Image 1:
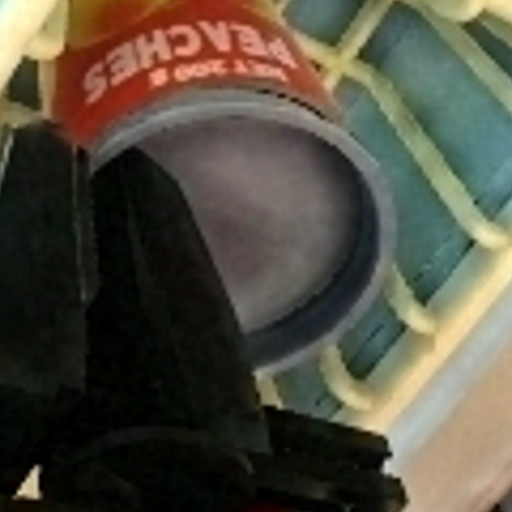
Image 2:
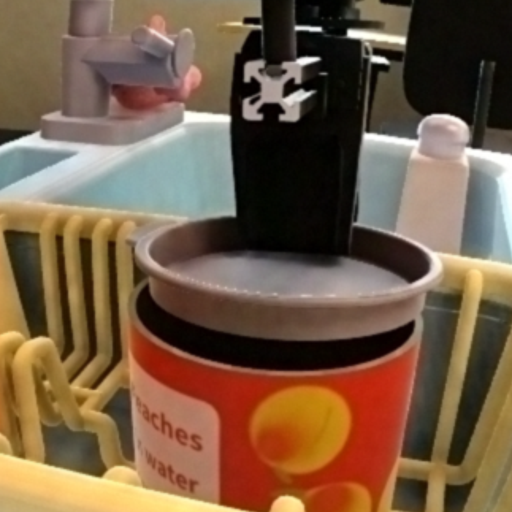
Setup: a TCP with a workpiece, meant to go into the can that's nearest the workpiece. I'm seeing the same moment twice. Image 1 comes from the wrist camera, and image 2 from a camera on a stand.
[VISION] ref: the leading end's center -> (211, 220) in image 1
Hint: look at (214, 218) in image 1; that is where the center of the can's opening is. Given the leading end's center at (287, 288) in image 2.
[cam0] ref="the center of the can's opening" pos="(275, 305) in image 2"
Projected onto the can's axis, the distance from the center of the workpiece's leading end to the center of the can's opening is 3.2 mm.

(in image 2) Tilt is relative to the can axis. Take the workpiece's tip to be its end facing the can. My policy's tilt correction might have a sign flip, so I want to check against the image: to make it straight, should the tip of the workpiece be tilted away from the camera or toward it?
The tip should be tilted away from the camera.
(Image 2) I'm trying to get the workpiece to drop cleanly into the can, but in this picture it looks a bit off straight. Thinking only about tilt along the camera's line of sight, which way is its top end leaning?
Away from the camera
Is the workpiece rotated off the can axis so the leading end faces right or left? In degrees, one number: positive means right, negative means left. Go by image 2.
+1
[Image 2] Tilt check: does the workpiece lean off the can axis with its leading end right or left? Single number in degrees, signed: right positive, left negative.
+1
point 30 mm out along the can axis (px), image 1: (257, 355)
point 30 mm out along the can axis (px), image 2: (287, 167)
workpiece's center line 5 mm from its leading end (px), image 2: (288, 266)
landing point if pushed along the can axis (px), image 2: (286, 302)
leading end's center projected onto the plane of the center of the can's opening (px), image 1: (207, 207)
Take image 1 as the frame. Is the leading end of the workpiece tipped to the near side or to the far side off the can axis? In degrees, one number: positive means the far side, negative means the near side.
+1
